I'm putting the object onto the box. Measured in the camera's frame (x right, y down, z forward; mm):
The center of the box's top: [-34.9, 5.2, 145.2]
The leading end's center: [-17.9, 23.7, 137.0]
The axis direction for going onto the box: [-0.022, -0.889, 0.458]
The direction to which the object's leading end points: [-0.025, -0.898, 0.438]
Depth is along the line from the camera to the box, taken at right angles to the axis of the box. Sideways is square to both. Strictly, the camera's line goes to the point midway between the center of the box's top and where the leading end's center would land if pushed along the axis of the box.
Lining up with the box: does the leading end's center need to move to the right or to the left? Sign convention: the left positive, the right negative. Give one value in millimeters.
17
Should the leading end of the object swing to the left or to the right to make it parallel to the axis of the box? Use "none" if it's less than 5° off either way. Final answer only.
none
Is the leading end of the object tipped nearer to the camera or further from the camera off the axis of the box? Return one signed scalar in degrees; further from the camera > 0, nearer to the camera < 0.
-1
